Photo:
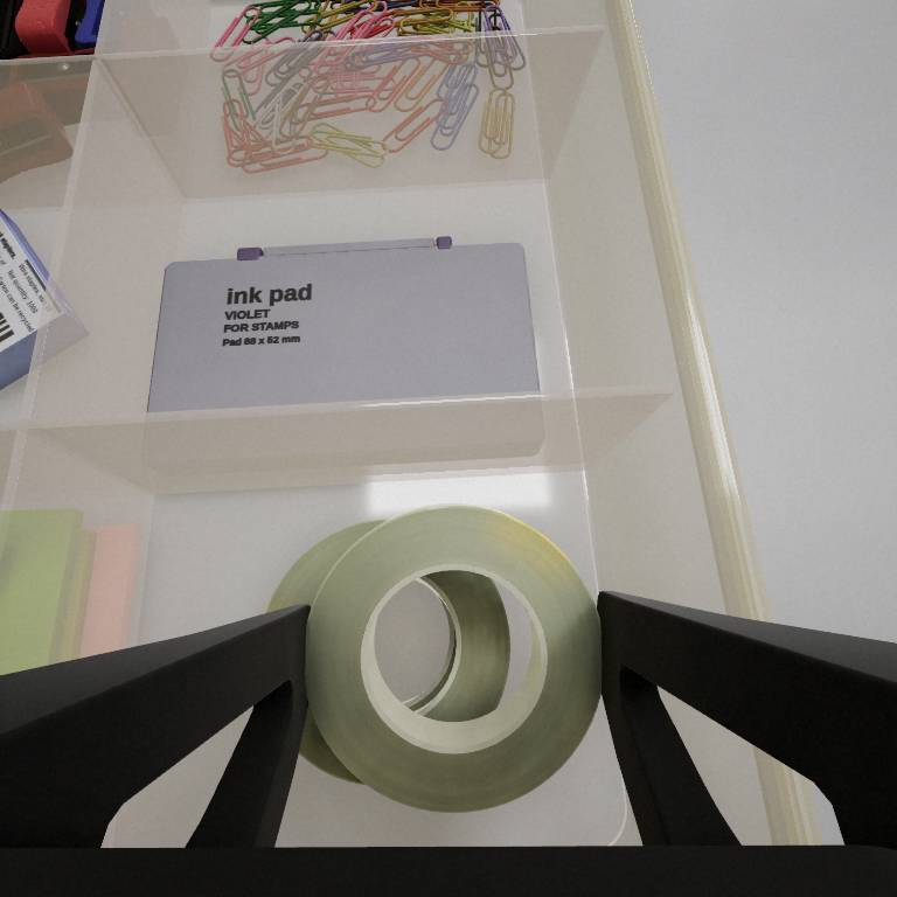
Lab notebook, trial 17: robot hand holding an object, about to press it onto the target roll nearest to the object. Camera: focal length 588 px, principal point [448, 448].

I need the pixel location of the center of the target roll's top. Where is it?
[383, 643]
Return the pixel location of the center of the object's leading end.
[453, 641]
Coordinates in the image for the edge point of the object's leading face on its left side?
[315, 642]
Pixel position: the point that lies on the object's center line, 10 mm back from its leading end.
[454, 657]
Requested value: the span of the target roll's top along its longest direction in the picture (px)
269 px
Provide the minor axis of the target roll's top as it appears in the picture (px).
251 px
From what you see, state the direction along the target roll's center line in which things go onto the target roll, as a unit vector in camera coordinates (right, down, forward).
[0.02, 0.33, 0.94]
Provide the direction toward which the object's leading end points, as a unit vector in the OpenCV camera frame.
[-0.01, 0.05, 1.00]
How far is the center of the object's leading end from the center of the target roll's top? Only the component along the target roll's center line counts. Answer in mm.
Can't tell exactly from nearly end-on: probably 8 to 22 mm. A side view would settle it.
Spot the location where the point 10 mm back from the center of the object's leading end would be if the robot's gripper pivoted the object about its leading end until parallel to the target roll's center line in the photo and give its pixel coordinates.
[452, 640]
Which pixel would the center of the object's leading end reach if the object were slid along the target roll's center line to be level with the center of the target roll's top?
[454, 642]
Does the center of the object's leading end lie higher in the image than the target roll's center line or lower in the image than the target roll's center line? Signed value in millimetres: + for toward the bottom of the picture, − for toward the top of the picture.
-0.1
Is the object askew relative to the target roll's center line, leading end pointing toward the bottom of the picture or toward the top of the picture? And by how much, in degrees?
up, 16 deg
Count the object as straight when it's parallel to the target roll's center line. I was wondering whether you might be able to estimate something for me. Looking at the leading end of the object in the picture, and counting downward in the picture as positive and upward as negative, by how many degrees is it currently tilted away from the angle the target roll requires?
-16°
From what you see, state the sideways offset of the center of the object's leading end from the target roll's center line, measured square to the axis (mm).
14.4 mm
